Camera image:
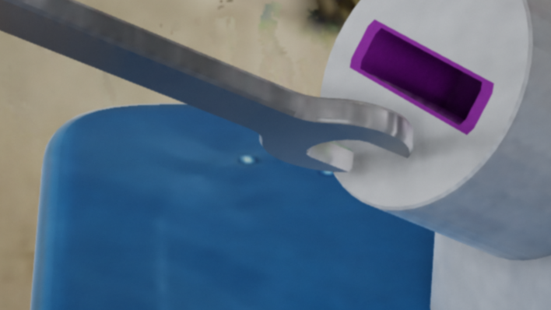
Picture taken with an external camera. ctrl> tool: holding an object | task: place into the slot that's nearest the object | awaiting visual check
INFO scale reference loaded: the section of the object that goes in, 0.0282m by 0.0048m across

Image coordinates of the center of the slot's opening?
(419, 75)
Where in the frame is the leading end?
(381, 154)
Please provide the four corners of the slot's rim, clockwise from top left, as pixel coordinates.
(379, 26), (484, 83), (461, 126), (358, 67)
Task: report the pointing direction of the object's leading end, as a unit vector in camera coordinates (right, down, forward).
[0.71, 0.27, 0.65]
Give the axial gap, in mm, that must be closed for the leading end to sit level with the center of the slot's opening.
1.7 mm
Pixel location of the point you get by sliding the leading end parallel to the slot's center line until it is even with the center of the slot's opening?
(387, 156)
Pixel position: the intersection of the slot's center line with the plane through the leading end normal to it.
(413, 72)
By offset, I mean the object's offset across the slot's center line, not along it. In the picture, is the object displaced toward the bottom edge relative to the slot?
Yes
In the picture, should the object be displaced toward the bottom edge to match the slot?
No
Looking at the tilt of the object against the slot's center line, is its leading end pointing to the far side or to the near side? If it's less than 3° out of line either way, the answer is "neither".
neither
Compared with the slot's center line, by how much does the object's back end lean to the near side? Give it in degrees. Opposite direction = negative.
-1
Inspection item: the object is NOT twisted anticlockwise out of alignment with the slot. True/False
False
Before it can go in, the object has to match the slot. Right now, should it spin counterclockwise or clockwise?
clockwise
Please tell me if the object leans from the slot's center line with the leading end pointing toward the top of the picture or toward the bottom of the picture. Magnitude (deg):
up, 1°
